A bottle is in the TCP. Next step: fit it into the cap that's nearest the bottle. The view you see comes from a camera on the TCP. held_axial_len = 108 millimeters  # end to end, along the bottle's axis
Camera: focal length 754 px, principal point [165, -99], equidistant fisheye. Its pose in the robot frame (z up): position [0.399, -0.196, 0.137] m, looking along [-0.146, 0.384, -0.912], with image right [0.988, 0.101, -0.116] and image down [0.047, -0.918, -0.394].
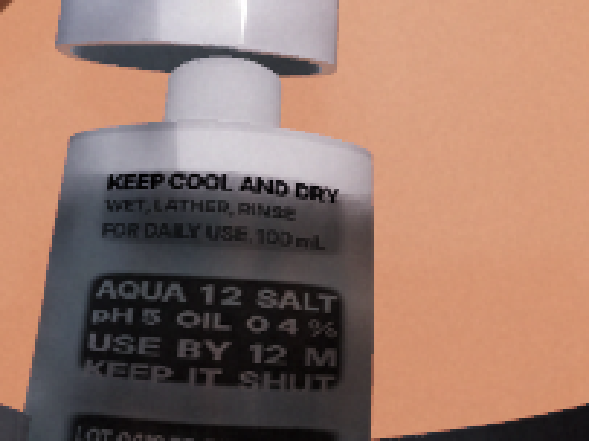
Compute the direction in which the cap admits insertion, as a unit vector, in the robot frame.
[0.00, 1.00, 0.01]

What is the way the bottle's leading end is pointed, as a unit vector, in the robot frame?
[-0.03, 0.96, -0.28]

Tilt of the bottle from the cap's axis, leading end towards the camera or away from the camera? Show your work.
If it were straight, the bottle would be seen about 81° from end-on
It's seen about 64° from end-on
Its back end leans 81 - 64 = 17° towards the camera, so its leading end points away from the camera
Final answer: away

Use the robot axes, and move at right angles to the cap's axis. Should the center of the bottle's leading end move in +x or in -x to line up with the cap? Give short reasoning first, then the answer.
Move right ≈ -5.3 mm, along [1.00, 0.00, -0.08]
Move away from the camera ≈ 1.8 mm, along [-0.08, 0.01, -1.00]
x: -5.3 × 1.0 + 1.8 × -0.08 = -5.4 mm
Final answer: -x

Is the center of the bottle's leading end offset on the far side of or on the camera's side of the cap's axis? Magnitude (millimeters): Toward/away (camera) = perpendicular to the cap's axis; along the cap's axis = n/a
Hard to tell from this view: probably between 10.0 mm to the camera's side and 1.0 mm to the far side. A closer look or another angle would help.
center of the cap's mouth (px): [193, 60]
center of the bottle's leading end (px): [225, 83]
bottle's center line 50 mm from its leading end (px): [198, 408]
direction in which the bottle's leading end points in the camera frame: [0.10, -0.77, 0.63]
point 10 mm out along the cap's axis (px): [187, 122]
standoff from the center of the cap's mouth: 3.5 mm
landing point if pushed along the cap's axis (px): [227, 61]
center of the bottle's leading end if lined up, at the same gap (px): [191, 82]
